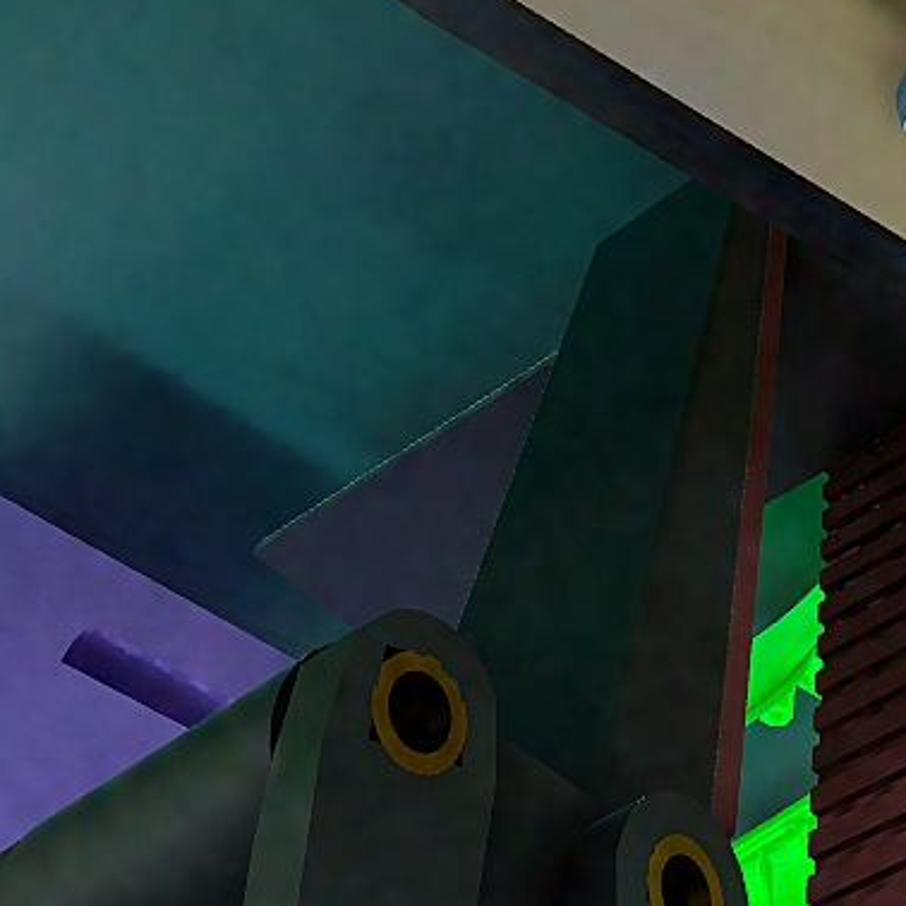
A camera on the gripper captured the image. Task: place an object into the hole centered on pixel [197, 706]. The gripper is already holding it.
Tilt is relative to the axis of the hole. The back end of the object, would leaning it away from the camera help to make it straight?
No
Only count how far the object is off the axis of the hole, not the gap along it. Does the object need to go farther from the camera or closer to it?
Closer to the camera, by 19.6 mm.
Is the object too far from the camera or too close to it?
Too far from the camera, by 19.6 mm.
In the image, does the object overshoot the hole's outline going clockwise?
Yes.
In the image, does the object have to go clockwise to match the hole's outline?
No.
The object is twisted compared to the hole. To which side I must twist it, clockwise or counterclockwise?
Counterclockwise
